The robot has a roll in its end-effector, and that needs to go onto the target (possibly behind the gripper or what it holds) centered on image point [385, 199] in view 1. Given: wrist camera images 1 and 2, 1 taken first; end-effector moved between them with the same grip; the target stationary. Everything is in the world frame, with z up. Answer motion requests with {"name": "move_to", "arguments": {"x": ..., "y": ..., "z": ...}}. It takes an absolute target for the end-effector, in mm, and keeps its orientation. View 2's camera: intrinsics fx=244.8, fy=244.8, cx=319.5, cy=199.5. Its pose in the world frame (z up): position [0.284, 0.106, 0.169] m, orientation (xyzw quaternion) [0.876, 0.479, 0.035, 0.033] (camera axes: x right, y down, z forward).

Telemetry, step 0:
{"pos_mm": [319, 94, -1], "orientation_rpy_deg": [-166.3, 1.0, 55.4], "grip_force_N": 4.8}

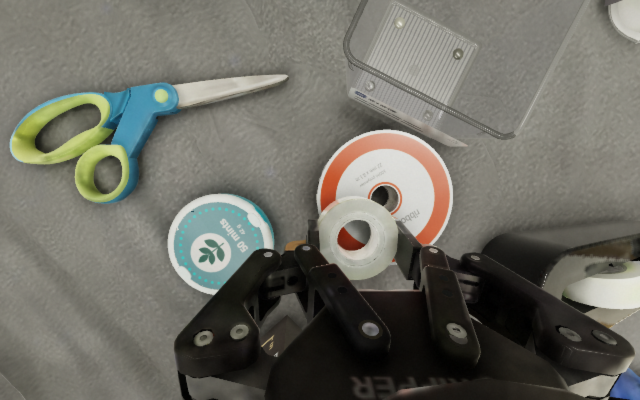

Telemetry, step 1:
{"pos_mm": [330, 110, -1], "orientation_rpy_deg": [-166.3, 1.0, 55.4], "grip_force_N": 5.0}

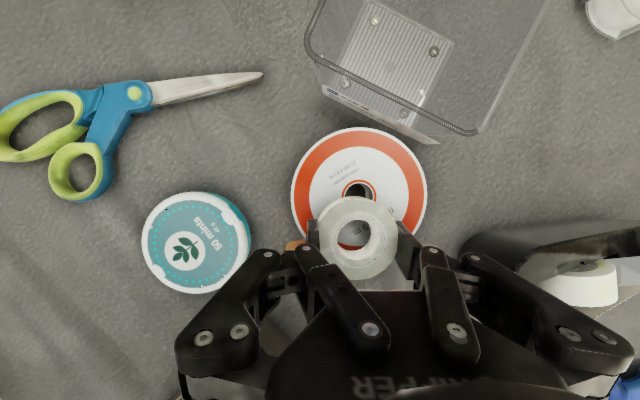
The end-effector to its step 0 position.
{"name": "move_to", "arguments": {"x": 319, "y": 94, "z": -1}}
